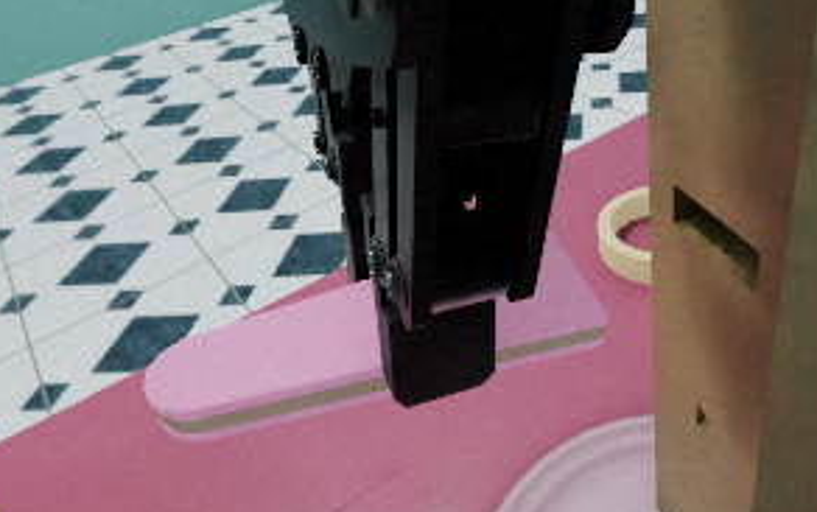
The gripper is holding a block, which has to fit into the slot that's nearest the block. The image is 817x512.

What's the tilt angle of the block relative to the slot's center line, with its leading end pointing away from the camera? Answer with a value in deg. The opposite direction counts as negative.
6

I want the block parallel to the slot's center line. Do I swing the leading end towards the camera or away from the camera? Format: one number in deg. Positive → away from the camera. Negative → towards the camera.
-6

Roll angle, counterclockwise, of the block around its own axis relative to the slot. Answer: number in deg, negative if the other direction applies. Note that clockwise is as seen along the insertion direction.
-9

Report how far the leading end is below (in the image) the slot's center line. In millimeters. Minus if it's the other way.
-2.2

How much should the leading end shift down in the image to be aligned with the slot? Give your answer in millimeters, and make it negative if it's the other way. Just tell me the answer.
2.2

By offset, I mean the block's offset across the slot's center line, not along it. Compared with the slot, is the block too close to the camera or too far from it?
Too close

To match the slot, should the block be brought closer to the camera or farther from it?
Farther

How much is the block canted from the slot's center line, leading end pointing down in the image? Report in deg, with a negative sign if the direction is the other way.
6

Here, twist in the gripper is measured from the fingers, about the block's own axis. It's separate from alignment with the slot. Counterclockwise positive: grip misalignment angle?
-14°

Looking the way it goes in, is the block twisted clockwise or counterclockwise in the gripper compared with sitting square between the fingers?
It's twisted clockwise in the gripper.

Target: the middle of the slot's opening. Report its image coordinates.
(712, 236)

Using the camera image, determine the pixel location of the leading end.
(573, 280)

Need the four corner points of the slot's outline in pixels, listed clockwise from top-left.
(673, 183), (760, 252), (755, 295), (672, 222)

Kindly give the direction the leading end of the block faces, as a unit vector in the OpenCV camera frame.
[0.90, -0.22, 0.36]

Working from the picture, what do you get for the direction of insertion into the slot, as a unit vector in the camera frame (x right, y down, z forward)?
[0.90, -0.33, 0.28]

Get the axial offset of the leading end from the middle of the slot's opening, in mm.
35.9 mm

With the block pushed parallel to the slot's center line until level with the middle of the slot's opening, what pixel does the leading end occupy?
(713, 225)

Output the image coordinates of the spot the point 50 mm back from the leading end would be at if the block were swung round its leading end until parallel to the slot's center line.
(343, 371)
